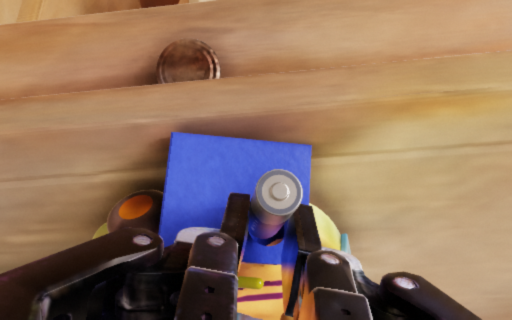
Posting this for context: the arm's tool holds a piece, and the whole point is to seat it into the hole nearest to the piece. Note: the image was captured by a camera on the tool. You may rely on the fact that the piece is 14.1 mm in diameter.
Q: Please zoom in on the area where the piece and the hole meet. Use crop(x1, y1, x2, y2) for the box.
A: crop(220, 160, 320, 260)
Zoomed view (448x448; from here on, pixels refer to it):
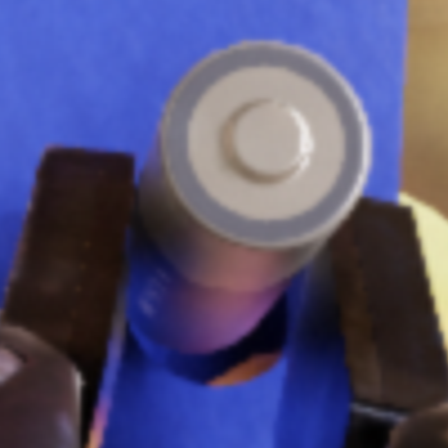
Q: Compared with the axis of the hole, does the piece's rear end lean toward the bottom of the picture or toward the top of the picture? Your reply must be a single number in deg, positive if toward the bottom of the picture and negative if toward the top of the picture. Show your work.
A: Leading end at [192, 271]
50 mm back along its center line: [267, 139]
If it were straight, that would be at [264, 145]
The difference has a component of 5.7 px toward the top of the picture
At about 15.05 px/mm, that's 5.7 / 15.05 = 0.4 mm
Its rear end leans asin(0.4 / 50) = 0° that way
Answer: 0
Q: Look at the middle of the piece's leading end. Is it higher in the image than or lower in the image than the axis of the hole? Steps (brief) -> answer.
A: Leading end at [192, 271], hole at [216, 292]
Gap along the axis ≈ 1.4 mm
Pushed straight in, it lands at [190, 274]
Its miss has a component of 17.7 px toward the top of the picture
Scale that way ≈ 11.52 px/mm
Offset = 17.7 / 11.52 = 1.5 mm
Answer: higher
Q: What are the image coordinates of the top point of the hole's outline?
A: [215, 200]
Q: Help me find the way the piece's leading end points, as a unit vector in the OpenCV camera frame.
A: [-0.08, 0.29, 0.95]
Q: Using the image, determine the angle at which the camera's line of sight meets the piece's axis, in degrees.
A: 11°
